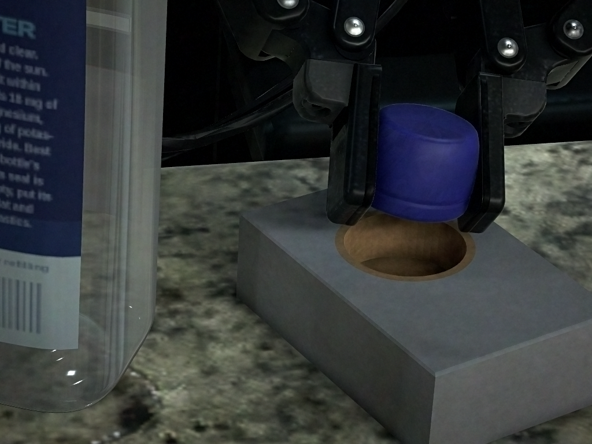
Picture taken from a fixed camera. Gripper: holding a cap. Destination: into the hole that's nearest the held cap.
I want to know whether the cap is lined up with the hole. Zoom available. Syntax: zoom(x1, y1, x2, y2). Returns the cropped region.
zoom(302, 140, 592, 430)
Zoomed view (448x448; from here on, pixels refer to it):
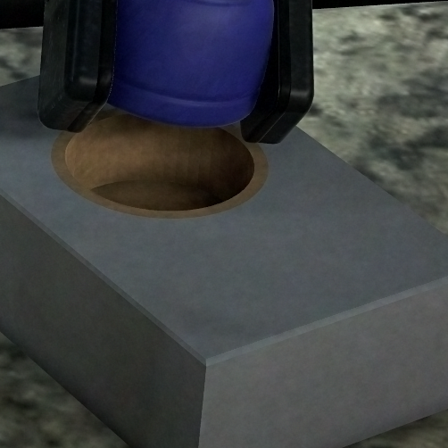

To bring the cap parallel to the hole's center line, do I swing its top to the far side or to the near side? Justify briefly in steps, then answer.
If it were straight, the cap would be seen about 60° from end-on
It's seen about 67° from end-on
Its top leans 67 - 60 = 7° to the far side, so its leading end points to the near side
So: Near side

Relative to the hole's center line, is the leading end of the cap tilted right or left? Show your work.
Leading end at (166, 94)
10 mm back along its center line: (177, 41)
If it were straight, that would be at (170, 43)
The difference has a component of 7.2 px right
At about 5.92 px/mm, that's 7.2 / 5.92 = 1.2 mm
Its top leans asin(1.2 / 10) = 7° that way, so its leading end points left
So: Left

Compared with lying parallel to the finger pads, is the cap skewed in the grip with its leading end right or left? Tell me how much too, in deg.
1° left

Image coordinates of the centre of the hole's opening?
(159, 160)

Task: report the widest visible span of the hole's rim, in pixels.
190

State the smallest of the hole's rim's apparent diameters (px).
97

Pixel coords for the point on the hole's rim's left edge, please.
(64, 152)

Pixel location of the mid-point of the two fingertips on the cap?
(175, 116)

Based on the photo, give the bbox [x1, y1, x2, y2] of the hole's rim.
[64, 112, 254, 210]

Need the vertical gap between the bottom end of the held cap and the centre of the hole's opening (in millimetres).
13.2

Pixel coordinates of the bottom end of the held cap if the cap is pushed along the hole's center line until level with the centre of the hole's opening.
(160, 161)
